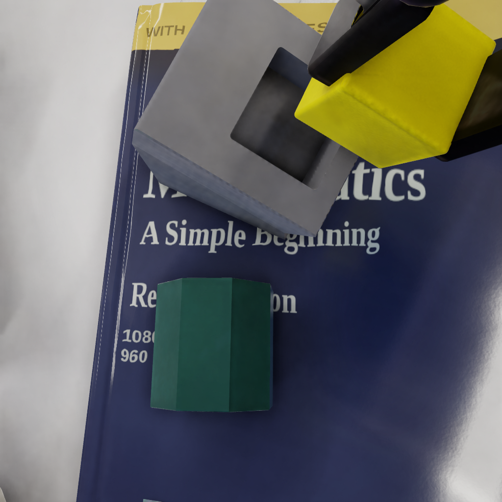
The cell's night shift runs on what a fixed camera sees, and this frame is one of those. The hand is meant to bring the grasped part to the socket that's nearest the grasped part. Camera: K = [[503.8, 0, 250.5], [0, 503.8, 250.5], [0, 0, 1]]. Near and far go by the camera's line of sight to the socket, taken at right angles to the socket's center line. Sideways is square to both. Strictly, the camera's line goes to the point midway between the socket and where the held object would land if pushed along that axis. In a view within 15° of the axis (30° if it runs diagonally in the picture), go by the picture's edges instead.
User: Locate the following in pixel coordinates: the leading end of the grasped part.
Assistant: (359, 97)
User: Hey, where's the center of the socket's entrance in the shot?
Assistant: (298, 119)
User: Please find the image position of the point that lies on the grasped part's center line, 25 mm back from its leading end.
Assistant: (411, 69)
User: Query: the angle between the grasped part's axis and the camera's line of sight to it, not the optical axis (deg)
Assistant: 31°
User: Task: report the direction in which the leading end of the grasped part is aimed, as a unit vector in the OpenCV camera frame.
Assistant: [-0.27, -0.04, 0.96]
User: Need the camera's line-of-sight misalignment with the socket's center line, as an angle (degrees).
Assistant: 22°
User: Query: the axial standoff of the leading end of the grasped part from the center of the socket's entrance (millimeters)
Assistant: 12.7 mm
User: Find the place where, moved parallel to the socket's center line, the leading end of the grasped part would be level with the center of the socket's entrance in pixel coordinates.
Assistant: (340, 106)
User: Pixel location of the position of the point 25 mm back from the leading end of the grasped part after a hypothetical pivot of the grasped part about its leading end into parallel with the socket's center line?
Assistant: (408, 73)
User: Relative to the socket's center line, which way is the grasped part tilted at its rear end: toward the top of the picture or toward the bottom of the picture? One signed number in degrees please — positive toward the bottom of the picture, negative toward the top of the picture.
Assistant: -1
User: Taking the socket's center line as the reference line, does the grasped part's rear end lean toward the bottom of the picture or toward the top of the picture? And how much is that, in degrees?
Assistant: up, 1°
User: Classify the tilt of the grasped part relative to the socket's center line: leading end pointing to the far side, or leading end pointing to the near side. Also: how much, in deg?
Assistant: near side, 2°
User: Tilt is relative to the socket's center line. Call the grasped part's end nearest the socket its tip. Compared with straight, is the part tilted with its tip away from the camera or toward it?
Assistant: It's tilted with its tip toward the camera.
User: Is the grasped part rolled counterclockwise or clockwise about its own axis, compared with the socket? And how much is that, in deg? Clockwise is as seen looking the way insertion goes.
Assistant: counterclockwise, 2°
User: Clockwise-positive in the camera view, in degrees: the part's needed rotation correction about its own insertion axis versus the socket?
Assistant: 2°
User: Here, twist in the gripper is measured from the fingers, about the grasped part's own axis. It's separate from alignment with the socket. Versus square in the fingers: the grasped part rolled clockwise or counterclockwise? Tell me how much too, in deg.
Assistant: clockwise, 1°
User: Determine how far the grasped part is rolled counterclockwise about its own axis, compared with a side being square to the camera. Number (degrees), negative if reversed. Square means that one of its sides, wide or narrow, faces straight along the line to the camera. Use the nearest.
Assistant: 34
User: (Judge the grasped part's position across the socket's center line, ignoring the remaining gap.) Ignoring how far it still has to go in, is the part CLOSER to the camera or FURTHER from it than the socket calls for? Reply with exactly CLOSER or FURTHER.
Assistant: FURTHER
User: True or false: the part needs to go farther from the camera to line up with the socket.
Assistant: False
